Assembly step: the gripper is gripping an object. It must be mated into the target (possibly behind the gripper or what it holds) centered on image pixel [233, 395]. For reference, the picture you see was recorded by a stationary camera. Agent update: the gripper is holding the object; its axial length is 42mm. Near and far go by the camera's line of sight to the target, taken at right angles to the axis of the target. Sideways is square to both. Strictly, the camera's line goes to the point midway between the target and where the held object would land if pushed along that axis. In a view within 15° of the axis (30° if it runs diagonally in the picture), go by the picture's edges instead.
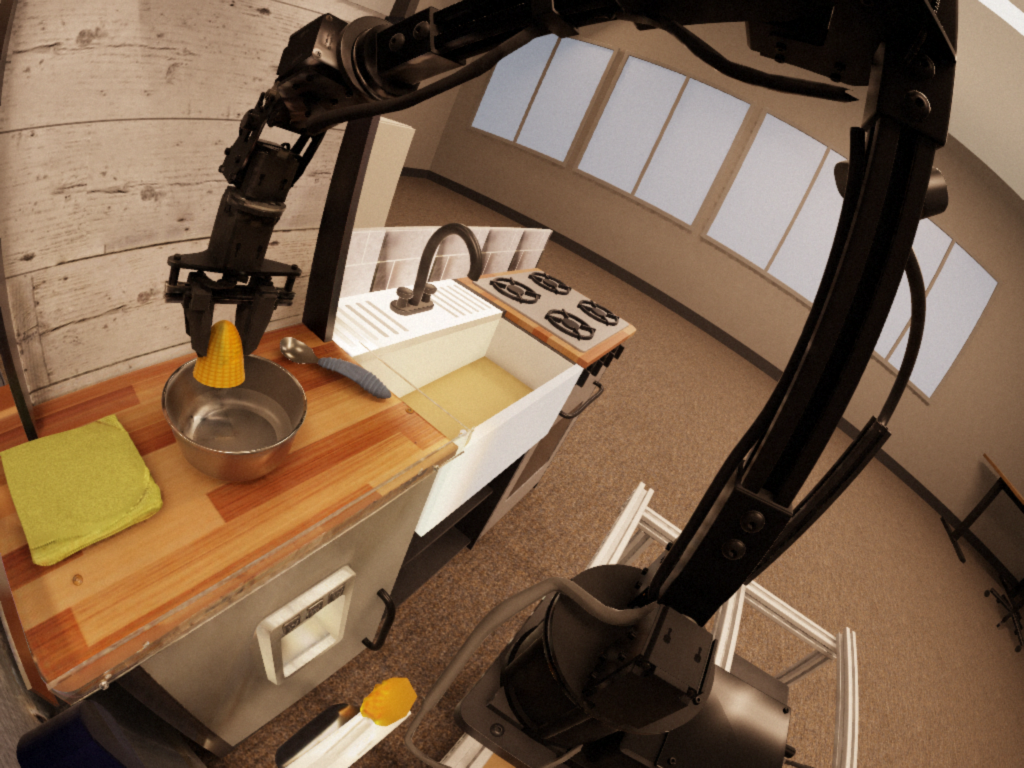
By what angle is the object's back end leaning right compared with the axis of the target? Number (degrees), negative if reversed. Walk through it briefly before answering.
Leading end at (218, 374)
30 mm back along its center line: (223, 336)
If it were straight, that would be at (219, 339)
The difference has a component of 4.1 px right
At about 1.35 px/mm, that's 4.1 / 1.35 = 3.0 mm
Its back end leans asin(3.0 / 30) = 6° that way, so its leading end points left
Answer: 6
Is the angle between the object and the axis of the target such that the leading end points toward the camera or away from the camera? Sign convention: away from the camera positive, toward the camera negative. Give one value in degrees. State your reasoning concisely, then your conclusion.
Leading end at (218, 374)
30 mm back along its center line: (223, 336)
If it were straight, that would be at (219, 339)
The difference has a component of 4.5 px away from the camera
At about 0.78 px/mm, that's 4.5 / 0.78 = 5.8 mm
Its back end leans asin(5.8 / 30) = 11° that way, so its leading end points toward the camera
Answer: -11
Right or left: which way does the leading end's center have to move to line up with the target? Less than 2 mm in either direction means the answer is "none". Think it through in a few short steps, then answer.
Leading end at (218, 374), target at (233, 395)
Gap along the axis ≈ 17.8 mm
Pushed straight in, it lands at (219, 393)
Its miss has a component of 14.6 px left
Scale that way ≈ 1.25 px/mm
Offset = 14.6 / 1.25 = 11.7 mm
Answer: right
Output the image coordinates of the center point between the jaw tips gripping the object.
(219, 347)
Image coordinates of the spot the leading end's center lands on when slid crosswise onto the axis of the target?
(234, 376)
